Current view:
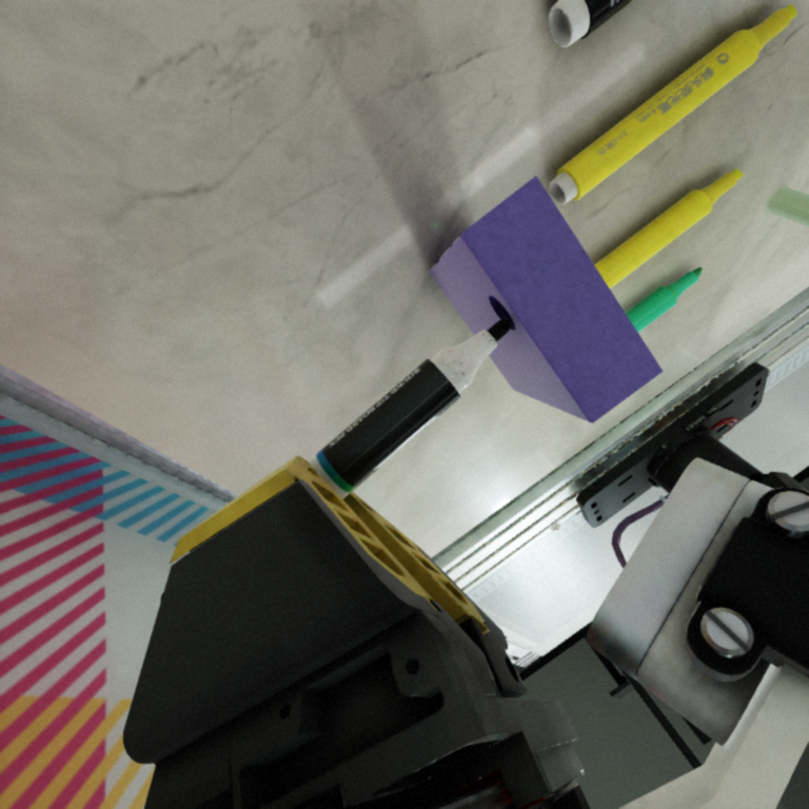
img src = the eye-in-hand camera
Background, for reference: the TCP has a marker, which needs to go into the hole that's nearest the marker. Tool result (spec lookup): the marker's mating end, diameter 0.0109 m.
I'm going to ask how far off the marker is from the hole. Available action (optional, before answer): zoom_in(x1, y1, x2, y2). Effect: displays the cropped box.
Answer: zoom_in(400, 250, 560, 410)
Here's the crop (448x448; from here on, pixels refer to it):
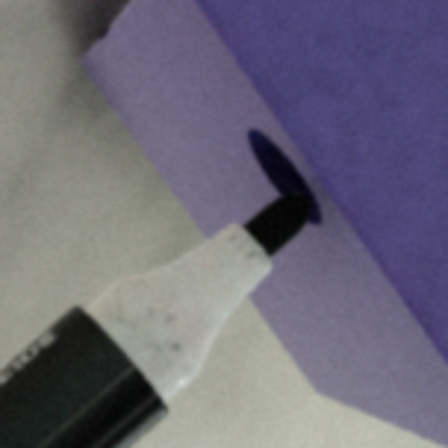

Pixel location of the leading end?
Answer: [307, 198]

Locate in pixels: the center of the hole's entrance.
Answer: [284, 177]

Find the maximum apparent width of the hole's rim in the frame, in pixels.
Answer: 118 px

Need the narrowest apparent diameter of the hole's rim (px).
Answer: 28 px

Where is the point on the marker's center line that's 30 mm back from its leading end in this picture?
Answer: [93, 382]

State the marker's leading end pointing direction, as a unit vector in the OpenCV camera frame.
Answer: [0.76, -0.65, -0.03]

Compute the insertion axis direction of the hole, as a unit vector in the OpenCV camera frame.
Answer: [0.80, -0.60, -0.05]

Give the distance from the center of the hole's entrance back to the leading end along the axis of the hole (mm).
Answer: 1 mm

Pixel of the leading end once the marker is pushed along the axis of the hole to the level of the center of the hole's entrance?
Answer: [315, 192]

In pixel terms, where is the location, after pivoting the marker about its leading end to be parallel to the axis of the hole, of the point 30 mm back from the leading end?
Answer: [82, 369]

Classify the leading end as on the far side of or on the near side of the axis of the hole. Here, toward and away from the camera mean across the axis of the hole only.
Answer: near side

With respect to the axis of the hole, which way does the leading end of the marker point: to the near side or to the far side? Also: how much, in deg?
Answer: far side, 1°

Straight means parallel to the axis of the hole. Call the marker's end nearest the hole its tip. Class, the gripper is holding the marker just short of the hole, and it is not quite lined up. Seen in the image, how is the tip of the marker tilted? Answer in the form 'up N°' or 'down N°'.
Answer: up 4°

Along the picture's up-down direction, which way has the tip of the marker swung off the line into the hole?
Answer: Upward
